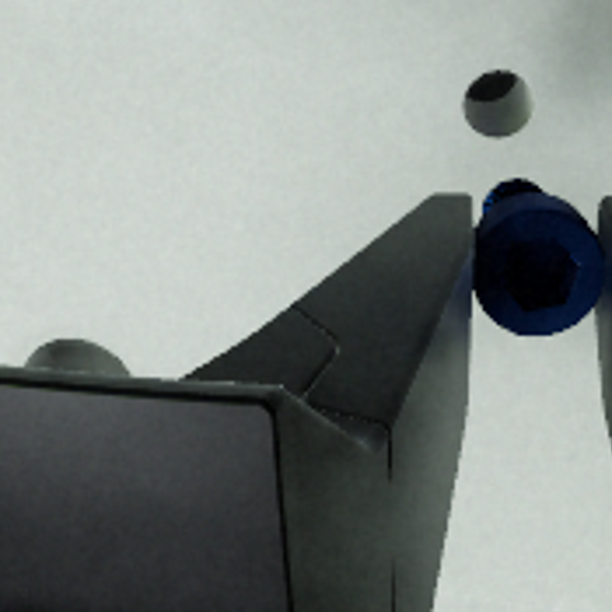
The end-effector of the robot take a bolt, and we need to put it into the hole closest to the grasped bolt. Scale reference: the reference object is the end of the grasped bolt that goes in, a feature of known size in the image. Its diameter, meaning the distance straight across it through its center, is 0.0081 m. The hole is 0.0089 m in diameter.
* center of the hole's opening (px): (499, 104)
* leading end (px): (515, 211)
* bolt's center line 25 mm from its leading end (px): (536, 265)
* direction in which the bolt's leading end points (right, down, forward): [-0.01, -0.08, 1.00]
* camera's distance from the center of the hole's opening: 14.5 cm
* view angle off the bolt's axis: 13°
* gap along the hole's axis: 15.8 mm
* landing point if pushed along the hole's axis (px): (498, 160)
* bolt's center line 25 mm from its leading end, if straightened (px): (550, 317)
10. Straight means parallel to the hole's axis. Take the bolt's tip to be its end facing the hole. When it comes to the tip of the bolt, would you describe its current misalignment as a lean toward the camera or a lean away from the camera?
Away
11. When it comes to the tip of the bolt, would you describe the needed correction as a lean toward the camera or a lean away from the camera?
Toward
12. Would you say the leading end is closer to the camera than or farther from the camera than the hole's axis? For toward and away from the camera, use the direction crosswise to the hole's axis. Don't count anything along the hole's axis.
farther
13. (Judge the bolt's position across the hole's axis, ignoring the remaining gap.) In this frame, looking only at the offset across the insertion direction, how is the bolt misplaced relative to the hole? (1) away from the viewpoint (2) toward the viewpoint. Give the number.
1
